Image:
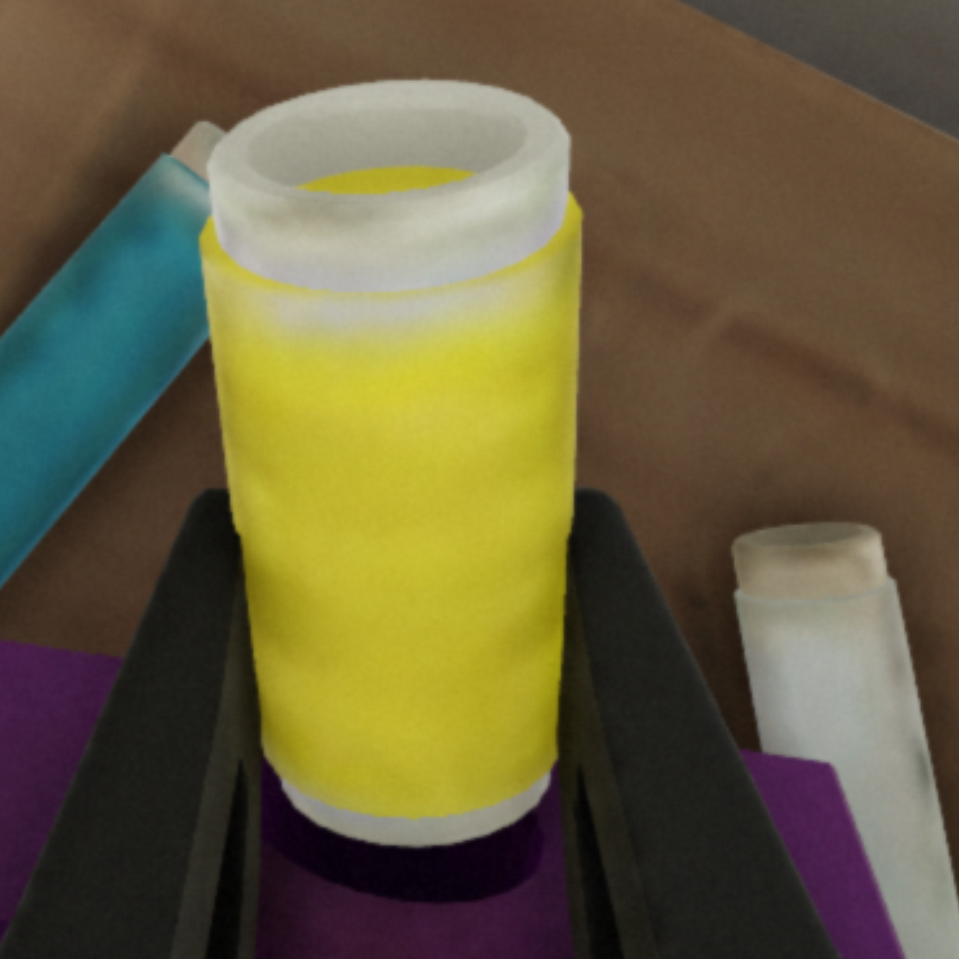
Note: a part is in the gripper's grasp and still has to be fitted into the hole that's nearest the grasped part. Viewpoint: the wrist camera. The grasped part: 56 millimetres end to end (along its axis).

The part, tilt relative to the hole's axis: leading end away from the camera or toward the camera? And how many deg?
14° away

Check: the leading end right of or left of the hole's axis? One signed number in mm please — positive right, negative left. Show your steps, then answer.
Leading end at (414, 775), hole at (393, 819)
Gap along the axis ≈ 4.3 mm
Pushed straight in, it lands at (404, 820)
Its miss has a component of 10.6 px right
Scale that way ≈ 14.34 px/mm
Offset = 10.6 / 14.34 = 0.7 mm
=> +0.7

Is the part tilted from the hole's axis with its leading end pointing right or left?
Right
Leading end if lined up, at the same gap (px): (403, 773)
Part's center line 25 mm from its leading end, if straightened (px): (478, 483)
